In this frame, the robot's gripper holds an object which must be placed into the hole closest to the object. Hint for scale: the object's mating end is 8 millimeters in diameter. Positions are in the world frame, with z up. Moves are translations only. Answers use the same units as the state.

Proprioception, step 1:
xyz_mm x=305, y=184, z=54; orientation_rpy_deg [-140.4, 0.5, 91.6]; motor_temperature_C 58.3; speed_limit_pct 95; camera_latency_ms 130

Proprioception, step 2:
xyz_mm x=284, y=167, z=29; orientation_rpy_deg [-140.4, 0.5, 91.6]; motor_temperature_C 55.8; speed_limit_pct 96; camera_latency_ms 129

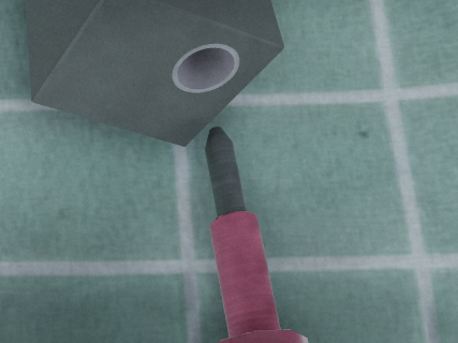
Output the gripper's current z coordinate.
29

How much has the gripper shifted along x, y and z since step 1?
x=-21, y=-17, z=-25
